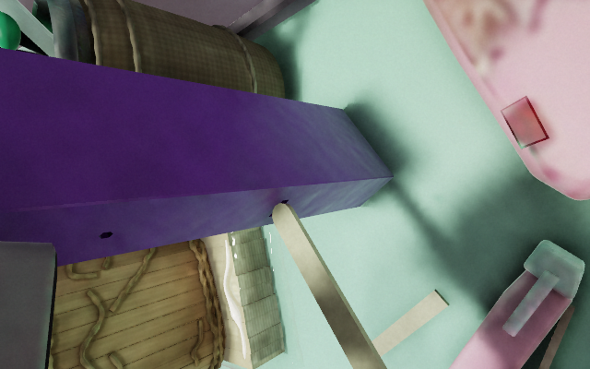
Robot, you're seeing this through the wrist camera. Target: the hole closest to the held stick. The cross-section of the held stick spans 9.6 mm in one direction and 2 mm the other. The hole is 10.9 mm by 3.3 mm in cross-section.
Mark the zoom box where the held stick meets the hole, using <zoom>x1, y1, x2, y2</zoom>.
<zoom>230, 180, 360, 310</zoom>
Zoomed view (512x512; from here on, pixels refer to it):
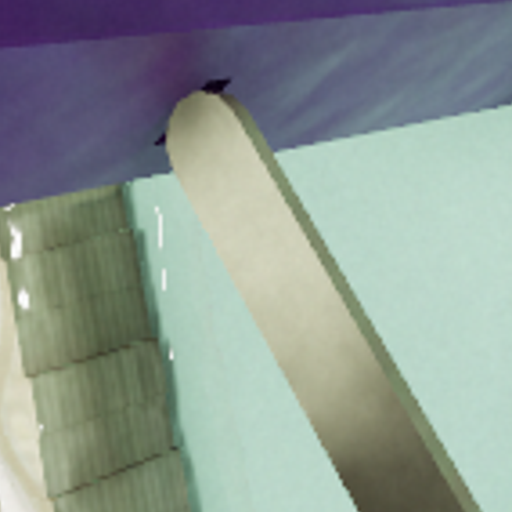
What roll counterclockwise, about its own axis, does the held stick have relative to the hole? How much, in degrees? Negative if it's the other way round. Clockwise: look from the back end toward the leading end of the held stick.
-5
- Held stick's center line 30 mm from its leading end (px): [349, 389]
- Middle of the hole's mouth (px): [192, 112]
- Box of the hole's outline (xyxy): [152, 77, 233, 145]
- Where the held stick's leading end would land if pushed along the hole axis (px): [183, 94]
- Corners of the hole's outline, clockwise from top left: [208, 81], [233, 77], [177, 141], [152, 145]
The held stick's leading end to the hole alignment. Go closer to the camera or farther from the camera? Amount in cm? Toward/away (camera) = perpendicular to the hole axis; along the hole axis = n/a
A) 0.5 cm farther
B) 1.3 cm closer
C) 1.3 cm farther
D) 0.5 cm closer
A
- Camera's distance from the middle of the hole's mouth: 12.1 cm
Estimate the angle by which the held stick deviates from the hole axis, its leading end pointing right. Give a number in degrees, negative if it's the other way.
-1
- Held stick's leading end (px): [187, 100]
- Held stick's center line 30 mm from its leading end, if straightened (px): [346, 391]
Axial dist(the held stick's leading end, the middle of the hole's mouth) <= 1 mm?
Yes
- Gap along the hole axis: 0.1 cm
